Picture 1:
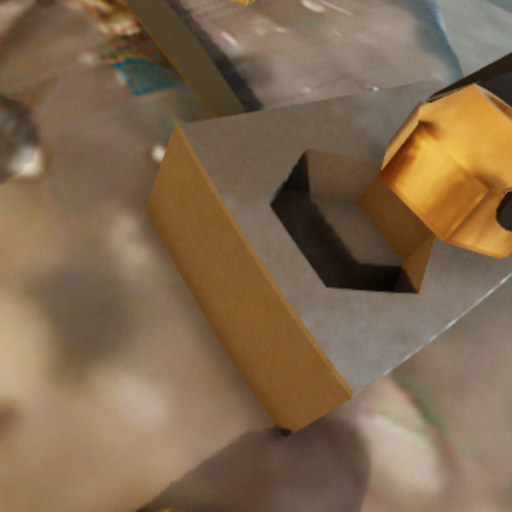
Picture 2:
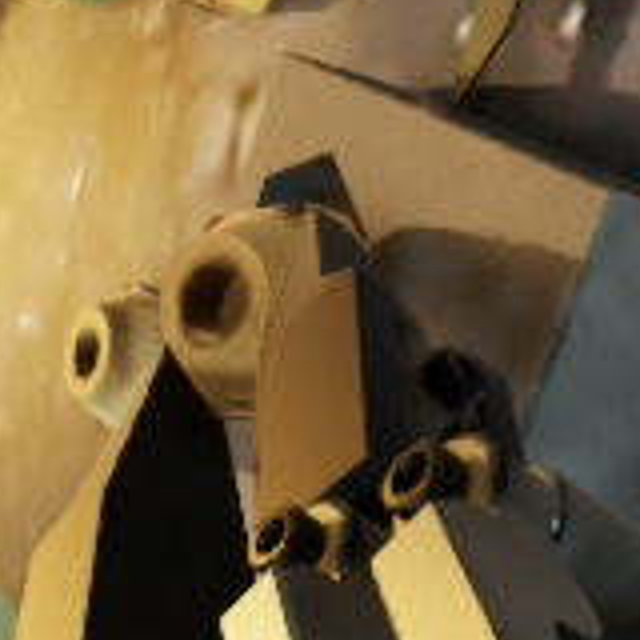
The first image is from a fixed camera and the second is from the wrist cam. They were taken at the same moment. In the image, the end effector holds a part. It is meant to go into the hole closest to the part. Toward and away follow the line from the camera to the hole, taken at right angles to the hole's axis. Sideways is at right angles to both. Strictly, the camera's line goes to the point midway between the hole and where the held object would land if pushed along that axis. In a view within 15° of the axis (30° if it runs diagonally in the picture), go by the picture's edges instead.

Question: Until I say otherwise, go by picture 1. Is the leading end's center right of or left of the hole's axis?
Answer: right
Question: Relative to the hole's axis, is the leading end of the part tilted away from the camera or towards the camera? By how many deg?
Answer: towards, 18°
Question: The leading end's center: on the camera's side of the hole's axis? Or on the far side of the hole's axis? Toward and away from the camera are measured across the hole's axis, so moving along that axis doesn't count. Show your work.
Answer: Picture 1: leading end at x=441, y=202, hole at x=359, y=218
Picture 2: leading end at x=306, y=320, hole at x=294, y=256
Let g be the gap along the axis, d the offset away from picture 1's camera, and s the offset to the right in picture 1
s ≈ 8.0 mm
In picture 1 it looks 10.2 mm out along the axis: 0.72 g + 0.69 d - 0.05 s = 10.2
In picture 2 it looks -3.0 mm out along the axis: 0.82 g - 0.57 d - 0.03 s = -3.0
Solving: g = 4.2 mm, d = 10.9 mm
Answer: far side
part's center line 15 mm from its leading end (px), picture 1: x=499, y=131
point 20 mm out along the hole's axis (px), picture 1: x=429, y=130
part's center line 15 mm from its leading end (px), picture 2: x=230, y=305
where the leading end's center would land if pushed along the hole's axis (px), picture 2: x=333, y=325
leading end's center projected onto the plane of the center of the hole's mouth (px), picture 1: x=427, y=217
